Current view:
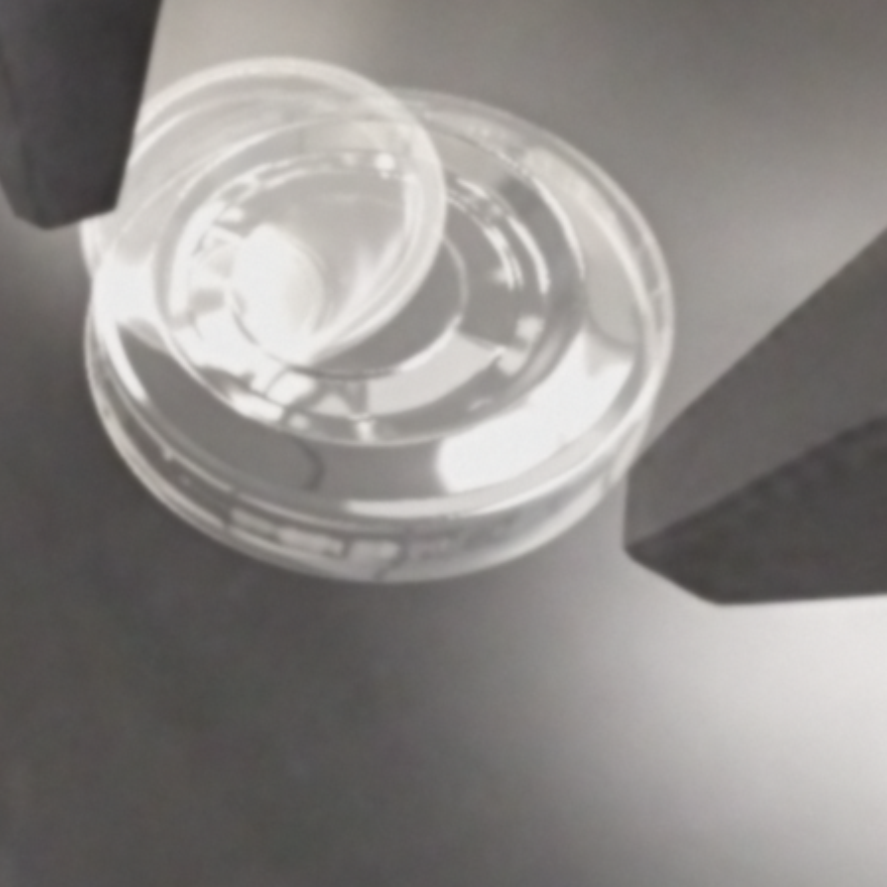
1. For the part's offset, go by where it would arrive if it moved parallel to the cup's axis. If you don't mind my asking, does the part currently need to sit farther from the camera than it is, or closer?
farther
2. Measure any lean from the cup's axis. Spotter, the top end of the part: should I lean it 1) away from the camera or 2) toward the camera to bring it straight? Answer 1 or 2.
2
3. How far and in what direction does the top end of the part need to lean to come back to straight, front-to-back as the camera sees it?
11° toward the camera
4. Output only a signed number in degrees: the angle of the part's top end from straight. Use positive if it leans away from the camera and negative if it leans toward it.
11
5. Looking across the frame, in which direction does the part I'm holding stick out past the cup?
To the right.
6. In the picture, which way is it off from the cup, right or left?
right
